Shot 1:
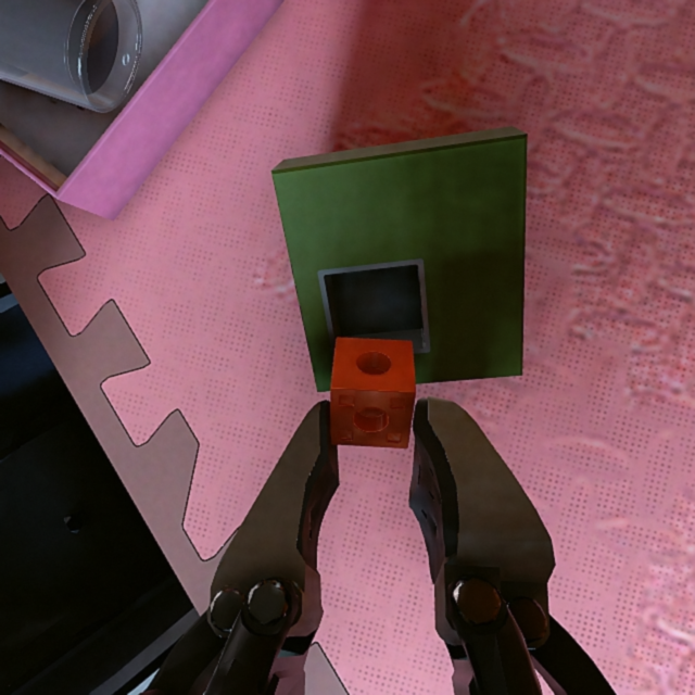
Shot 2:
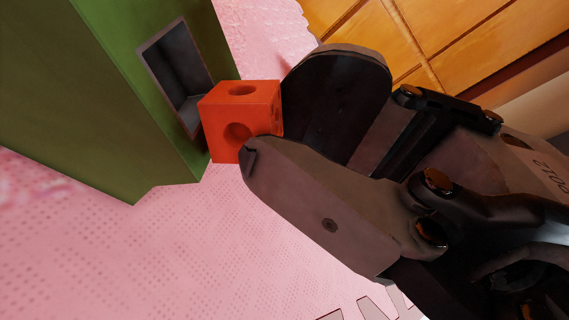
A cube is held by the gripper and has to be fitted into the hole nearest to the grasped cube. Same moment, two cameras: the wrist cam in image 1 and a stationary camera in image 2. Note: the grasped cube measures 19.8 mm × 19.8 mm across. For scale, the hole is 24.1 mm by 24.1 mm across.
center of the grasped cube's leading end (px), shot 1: (372, 367)
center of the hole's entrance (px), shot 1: (375, 312)
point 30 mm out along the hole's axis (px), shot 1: (372, 372)
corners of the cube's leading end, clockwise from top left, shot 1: (336, 336), (412, 340), (405, 395), (335, 391)
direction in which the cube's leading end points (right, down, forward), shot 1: [0.05, -0.62, 0.78]
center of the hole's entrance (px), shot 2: (187, 77)
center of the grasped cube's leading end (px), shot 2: (216, 120)
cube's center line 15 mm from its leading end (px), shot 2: (262, 120)
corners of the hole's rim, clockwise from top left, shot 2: (140, 53), (182, 19), (216, 92), (191, 135)
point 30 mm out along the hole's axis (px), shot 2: (286, 58)
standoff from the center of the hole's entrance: 3.7 mm
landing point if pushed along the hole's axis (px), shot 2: (206, 122)
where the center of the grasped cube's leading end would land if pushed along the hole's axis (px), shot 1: (372, 360)

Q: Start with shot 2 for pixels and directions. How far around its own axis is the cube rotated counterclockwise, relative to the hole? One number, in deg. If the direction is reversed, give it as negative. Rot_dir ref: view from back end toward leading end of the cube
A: -10

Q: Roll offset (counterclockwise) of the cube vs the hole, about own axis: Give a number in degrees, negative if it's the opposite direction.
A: -10

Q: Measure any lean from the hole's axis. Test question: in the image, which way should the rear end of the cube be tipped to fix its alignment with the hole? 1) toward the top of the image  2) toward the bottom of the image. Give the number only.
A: 1

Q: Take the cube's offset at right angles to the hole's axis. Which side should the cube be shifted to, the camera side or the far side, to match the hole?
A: The camera side, 4.2 mm.

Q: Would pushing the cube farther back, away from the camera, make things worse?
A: Yes

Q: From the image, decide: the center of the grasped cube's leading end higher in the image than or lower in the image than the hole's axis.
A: lower

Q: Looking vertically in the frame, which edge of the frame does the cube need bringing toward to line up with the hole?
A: The top edge

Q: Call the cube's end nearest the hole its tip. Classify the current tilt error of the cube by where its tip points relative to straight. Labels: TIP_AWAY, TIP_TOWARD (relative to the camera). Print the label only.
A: TIP_TOWARD

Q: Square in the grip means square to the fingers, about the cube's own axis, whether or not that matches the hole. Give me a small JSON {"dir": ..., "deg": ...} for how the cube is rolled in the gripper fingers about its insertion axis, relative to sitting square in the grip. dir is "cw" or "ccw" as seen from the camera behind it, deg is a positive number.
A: {"dir": "cw", "deg": 7}

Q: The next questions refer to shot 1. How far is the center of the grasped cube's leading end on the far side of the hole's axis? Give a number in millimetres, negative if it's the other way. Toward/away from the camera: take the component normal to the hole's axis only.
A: +14.5

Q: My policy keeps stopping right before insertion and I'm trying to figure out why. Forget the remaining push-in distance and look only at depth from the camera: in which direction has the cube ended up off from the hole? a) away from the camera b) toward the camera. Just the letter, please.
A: a
